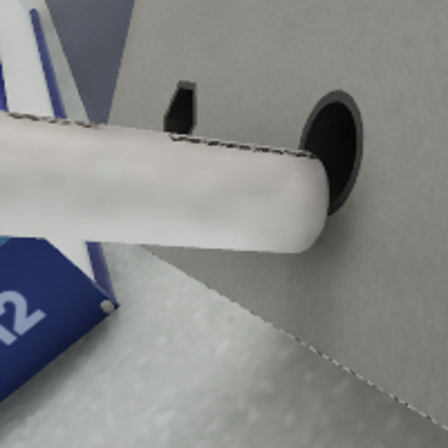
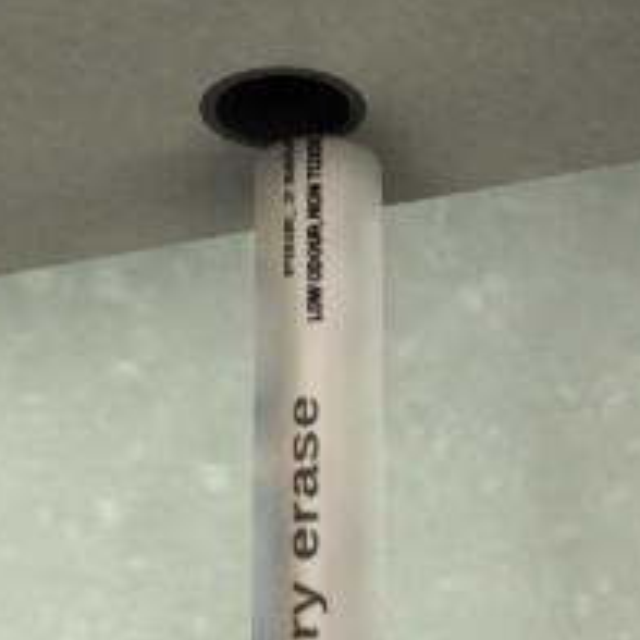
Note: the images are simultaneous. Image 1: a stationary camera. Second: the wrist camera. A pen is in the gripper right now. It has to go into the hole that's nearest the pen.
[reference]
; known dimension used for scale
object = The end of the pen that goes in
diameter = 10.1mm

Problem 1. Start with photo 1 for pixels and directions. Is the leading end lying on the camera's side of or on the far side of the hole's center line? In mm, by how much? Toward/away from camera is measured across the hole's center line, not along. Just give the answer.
0.6 mm to the camera's side
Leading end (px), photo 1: (306, 202)
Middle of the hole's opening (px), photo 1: (328, 152)
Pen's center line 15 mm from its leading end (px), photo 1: (166, 188)
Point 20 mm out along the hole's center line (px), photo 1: (145, 124)
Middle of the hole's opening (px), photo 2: (282, 110)
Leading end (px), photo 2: (318, 160)
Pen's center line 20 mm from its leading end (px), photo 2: (318, 390)
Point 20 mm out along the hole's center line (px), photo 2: (279, 343)
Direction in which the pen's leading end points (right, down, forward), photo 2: [0.01, -0.95, 0.30]
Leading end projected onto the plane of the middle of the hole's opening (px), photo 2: (318, 138)
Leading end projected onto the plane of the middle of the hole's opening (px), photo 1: (323, 204)
